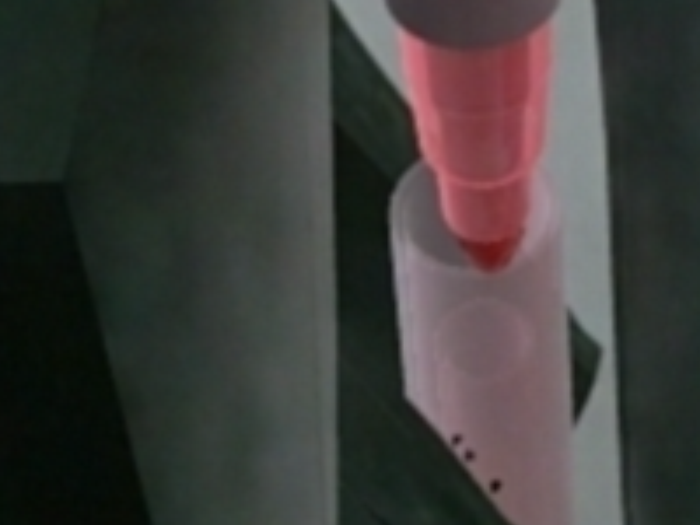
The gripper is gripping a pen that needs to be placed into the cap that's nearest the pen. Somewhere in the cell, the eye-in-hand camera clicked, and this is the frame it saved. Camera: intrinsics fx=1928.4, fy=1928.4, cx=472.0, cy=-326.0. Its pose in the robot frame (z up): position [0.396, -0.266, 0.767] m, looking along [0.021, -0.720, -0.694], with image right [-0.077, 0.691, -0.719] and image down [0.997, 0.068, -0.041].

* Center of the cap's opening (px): (475, 207)
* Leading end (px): (489, 269)
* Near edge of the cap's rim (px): (479, 268)
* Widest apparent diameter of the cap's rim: 146 px
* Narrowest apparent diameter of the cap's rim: 117 px
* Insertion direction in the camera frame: [0.05, 0.82, 0.57]
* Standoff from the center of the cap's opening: 0.003 m
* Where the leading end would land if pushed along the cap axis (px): (491, 295)
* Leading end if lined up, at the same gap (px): (474, 181)
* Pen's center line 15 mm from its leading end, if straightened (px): (480, 121)
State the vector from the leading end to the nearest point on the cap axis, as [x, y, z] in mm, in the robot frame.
[-4.2, -5.7, -3.5]
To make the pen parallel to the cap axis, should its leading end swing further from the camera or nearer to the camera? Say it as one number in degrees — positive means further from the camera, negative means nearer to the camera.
+1.0
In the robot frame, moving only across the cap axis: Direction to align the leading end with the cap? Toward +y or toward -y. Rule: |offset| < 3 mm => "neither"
-y
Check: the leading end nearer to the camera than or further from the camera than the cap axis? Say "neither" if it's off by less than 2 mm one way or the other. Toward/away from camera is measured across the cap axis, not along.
Nearer
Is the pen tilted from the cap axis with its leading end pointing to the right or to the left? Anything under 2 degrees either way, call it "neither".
neither
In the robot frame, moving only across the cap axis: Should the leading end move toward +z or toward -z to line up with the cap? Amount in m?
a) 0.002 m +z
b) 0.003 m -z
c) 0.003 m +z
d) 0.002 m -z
b
